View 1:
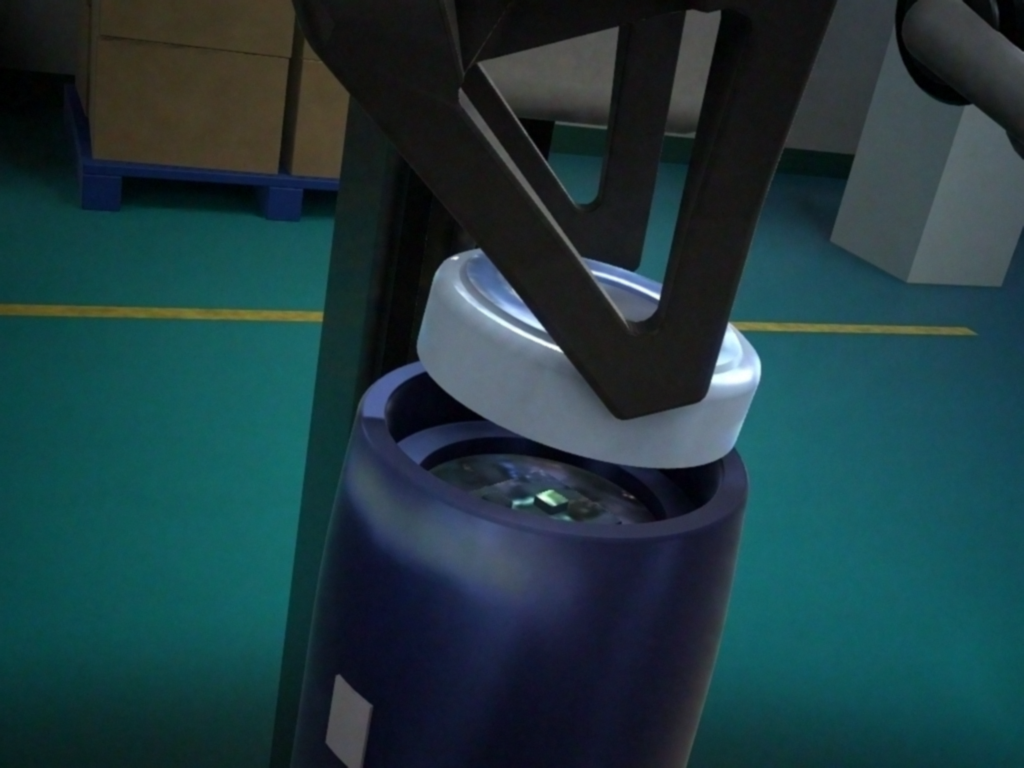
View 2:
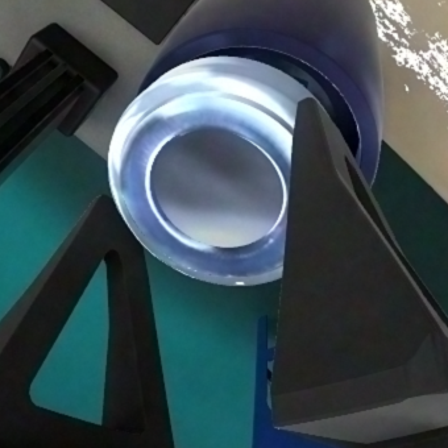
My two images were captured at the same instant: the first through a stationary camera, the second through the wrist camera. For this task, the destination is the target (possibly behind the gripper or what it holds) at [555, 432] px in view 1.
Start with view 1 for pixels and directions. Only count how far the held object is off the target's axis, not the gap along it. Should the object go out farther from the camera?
No
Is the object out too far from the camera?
Yes
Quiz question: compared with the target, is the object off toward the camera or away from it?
Away from it
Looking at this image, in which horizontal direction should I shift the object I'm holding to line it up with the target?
To the left.
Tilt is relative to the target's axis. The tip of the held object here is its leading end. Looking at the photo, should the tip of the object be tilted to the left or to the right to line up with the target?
To the right.
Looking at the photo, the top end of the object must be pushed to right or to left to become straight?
left
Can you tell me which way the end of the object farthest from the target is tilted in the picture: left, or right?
Right
